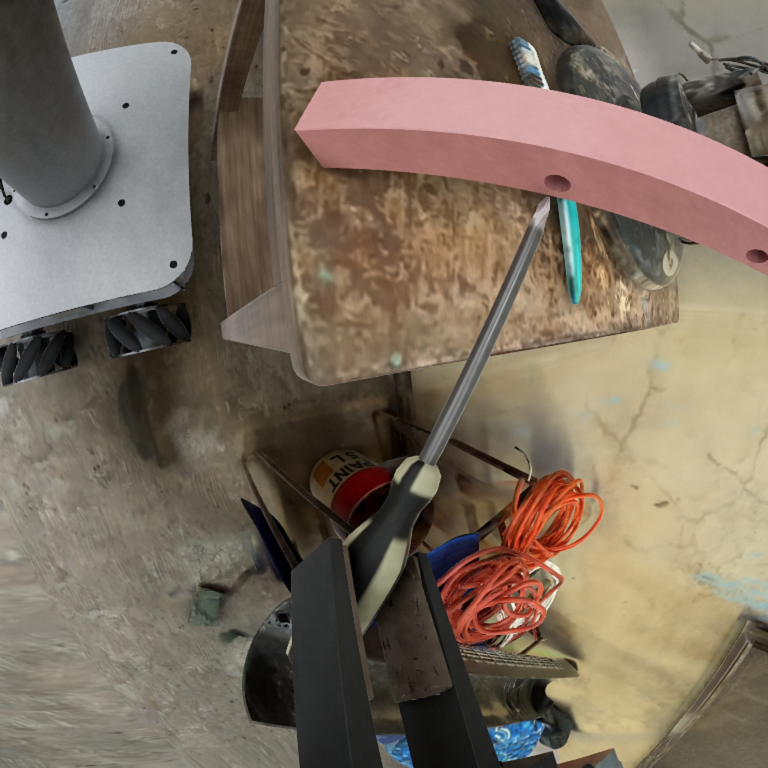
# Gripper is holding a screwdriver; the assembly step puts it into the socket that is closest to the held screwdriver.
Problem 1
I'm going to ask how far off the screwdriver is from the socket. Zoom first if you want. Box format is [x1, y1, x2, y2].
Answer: [480, 140, 610, 270]
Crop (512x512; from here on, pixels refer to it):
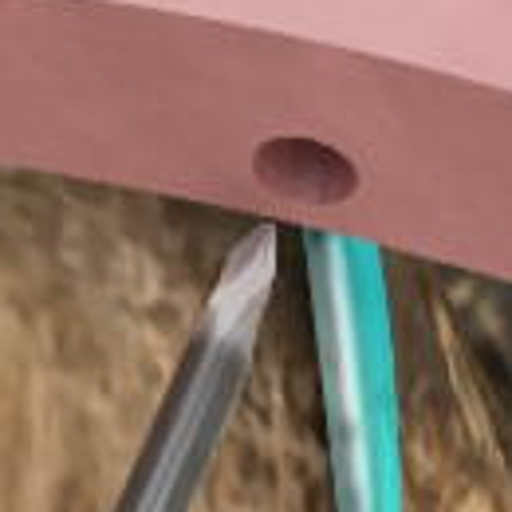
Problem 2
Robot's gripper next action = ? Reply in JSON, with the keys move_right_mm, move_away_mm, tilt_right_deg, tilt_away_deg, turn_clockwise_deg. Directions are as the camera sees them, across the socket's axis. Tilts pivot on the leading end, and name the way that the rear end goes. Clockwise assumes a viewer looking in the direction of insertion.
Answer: {"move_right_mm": 2.2, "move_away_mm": -3.3, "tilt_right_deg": 10, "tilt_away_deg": 0, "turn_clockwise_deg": 0}
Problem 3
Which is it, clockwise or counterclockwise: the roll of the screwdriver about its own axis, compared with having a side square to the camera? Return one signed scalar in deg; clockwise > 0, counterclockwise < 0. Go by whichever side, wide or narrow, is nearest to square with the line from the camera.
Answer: -6.8
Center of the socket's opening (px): (304, 171)
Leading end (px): (269, 226)
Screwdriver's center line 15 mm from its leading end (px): (212, 367)
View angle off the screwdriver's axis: 55.8°
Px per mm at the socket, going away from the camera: 7.1
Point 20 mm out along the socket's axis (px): (271, 372)
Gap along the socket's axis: 4.1 mm
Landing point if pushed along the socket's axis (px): (275, 188)
